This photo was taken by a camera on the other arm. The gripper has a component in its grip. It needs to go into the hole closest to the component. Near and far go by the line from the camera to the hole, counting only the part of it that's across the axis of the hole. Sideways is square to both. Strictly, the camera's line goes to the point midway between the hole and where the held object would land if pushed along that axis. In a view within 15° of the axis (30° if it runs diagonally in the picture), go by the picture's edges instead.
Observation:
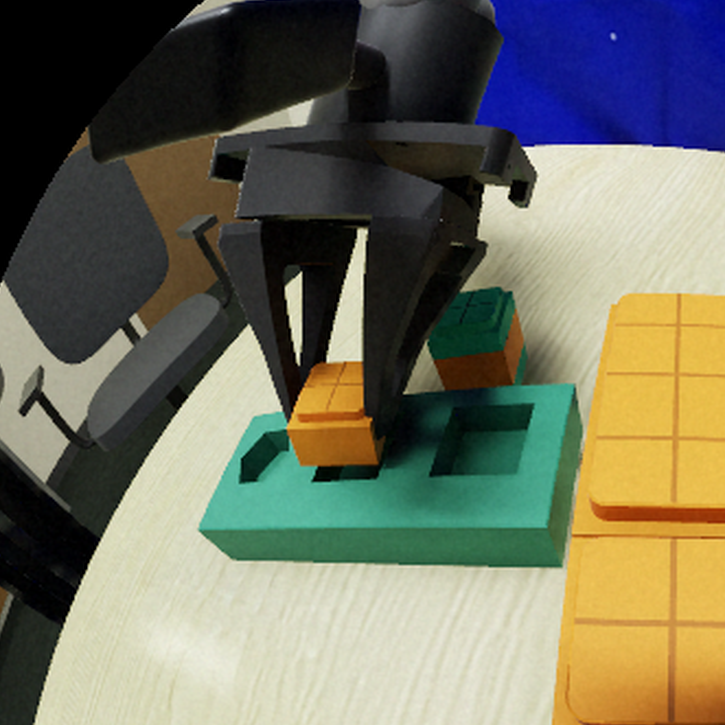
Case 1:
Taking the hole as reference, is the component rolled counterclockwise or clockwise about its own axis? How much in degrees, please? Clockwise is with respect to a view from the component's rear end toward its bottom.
counterclockwise, 10 degrees
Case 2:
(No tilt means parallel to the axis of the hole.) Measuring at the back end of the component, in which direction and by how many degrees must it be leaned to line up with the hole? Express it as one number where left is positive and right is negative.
+13°
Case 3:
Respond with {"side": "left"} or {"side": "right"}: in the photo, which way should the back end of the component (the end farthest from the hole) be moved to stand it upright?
{"side": "left"}
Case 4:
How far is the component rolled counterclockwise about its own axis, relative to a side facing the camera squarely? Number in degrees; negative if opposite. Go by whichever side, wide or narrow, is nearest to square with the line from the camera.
-25
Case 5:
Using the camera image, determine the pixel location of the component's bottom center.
[348, 433]
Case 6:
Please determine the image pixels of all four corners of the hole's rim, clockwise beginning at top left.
[340, 418], [405, 411], [377, 479], [310, 482]
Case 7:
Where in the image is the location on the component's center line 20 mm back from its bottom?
[338, 393]
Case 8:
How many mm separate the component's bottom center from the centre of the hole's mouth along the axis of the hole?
7.5 mm
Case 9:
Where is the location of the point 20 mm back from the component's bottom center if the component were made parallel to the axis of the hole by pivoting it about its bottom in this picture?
[324, 396]
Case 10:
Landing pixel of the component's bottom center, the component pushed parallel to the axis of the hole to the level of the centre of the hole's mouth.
[356, 445]
